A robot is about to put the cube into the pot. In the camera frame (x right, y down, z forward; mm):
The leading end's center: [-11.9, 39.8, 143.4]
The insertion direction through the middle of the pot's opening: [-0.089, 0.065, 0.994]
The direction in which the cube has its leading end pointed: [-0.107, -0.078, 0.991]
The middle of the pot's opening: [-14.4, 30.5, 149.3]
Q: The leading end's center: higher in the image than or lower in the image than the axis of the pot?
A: Lower

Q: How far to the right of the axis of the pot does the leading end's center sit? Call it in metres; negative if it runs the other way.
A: 0.0020

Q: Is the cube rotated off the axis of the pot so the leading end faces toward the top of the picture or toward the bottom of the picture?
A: Up

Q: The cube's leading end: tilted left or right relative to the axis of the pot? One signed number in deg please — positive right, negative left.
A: -1
